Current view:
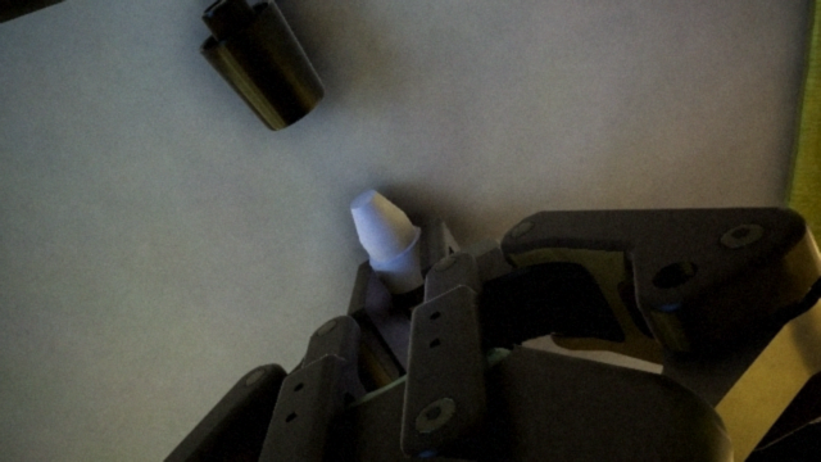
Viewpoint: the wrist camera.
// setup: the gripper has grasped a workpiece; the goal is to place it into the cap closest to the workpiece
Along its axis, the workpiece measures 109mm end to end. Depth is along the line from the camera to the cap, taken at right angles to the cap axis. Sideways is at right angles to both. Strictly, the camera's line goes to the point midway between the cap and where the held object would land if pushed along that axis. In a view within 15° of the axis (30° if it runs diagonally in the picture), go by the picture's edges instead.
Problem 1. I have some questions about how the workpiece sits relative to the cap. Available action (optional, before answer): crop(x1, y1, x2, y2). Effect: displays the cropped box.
crop(180, 0, 540, 360)
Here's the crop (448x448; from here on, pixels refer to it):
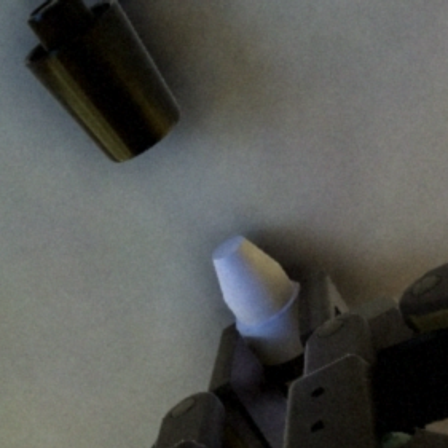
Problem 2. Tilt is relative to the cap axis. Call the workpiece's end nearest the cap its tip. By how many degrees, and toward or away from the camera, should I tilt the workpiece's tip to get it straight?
6 degrees, toward the camera.
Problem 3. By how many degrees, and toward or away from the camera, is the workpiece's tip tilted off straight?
6 degrees, away from the camera.
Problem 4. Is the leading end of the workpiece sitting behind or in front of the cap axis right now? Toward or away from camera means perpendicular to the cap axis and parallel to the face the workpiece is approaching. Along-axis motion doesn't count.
Behind
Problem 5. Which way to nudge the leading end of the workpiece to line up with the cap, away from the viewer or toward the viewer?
Toward
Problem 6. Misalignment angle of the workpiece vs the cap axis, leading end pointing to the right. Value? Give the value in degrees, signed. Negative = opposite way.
2
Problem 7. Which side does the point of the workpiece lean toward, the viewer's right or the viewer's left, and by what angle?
The viewer's right, 2°
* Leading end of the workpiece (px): [227, 247]
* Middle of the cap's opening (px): [145, 135]
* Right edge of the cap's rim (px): [177, 112]
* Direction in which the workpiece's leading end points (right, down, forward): [-0.50, -0.75, -0.43]
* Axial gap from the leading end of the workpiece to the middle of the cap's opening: 31.2 mm
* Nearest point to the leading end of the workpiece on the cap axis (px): [232, 253]
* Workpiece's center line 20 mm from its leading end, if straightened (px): [274, 310]
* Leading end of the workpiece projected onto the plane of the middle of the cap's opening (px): [142, 131]
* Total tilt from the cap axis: 7 deg
